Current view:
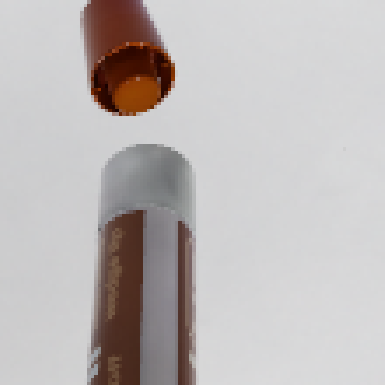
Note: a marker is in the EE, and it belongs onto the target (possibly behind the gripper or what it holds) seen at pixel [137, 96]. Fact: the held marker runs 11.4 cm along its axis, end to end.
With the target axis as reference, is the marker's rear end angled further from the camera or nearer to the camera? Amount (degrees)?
Nearer, 4°
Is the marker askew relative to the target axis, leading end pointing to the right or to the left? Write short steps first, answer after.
Leading end at (148, 180)
30 mm back along its center line: (144, 299)
If it were straight, that would be at (184, 298)
The difference has a component of 38.2 px to the left
At about 6.05 px/mm, that's 38.2 / 6.05 = 6.3 mm
Its rear end leans asin(6.3 / 30) = 12° that way, so its leading end points to the right
Answer: Right
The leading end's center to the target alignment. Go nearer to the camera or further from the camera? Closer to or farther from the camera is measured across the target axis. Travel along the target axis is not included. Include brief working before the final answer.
Leading end at (148, 180), target at (137, 96)
Gap along the axis ≈ 29.4 mm
Pushed straight on, it lands at (118, 83)
Its miss has a component of 17.7 px nearer to the camera
Scale that way ≈ 3.99 px/mm
Offset = 17.7 / 3.99 = 4.4 mm
Answer: Further
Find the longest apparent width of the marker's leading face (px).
96 px
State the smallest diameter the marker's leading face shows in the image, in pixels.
73 px
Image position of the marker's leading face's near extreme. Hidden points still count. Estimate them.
(137, 143)
